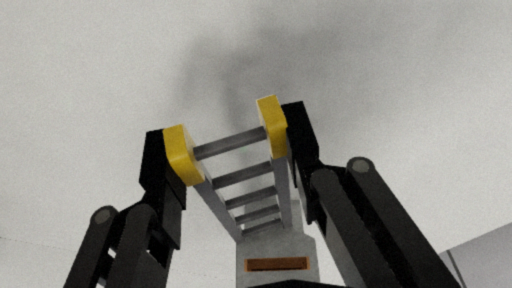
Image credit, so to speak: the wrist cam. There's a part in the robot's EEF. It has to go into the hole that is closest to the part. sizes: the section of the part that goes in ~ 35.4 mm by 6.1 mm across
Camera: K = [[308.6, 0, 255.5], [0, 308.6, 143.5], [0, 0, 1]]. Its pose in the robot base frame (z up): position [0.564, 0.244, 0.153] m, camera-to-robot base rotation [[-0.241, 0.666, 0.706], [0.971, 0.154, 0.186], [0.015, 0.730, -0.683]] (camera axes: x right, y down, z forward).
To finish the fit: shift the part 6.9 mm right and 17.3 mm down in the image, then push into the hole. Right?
Not yet. Tilt the part's rear end 4 degrees right, pivoting on its leading end. Twist it 15 degrees clockwise, as seen from its rear end. Then make that move, and push it straight in.
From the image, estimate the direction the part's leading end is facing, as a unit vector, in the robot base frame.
[0.91, 0.36, -0.21]
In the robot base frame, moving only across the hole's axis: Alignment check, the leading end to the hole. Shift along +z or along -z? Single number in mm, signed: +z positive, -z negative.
17.1
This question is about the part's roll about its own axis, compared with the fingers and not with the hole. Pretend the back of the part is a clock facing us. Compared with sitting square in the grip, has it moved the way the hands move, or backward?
It has moved backward, 8°.
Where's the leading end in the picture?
(264, 233)
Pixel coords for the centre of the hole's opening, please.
(276, 264)
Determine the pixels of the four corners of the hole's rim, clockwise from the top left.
(246, 259), (306, 257), (307, 269), (247, 271)
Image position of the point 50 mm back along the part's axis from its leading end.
(254, 206)
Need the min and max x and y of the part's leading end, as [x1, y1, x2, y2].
[239, 223, 290, 244]
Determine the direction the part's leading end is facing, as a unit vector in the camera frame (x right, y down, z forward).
[0.12, 0.51, 0.85]
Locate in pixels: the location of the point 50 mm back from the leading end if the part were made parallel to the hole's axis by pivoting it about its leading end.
(261, 207)
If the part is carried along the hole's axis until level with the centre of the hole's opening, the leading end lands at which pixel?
(265, 235)
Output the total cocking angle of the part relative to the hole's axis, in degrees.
4 degrees
